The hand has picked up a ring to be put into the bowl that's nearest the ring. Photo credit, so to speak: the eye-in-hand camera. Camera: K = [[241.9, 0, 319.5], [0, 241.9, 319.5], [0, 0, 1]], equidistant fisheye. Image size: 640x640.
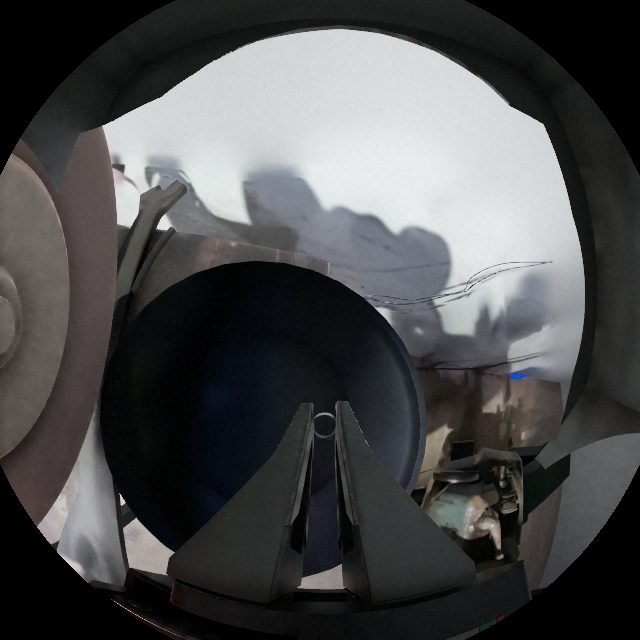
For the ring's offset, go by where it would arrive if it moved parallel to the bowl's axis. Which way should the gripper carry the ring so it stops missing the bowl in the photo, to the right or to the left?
It should carry it to the left.
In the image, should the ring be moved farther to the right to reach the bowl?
No
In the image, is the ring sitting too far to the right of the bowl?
Yes
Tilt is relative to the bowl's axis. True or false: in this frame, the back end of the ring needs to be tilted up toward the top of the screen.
True
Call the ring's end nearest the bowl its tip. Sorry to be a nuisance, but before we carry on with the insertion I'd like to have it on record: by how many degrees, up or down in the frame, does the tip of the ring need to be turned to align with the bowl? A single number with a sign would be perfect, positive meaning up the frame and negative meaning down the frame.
-10°
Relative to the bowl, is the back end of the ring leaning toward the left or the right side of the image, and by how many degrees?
Toward the left side, 16 degrees
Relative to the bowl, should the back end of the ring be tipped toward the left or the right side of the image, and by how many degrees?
Toward the right side, 16 degrees
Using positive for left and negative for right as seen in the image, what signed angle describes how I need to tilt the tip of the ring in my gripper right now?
16°
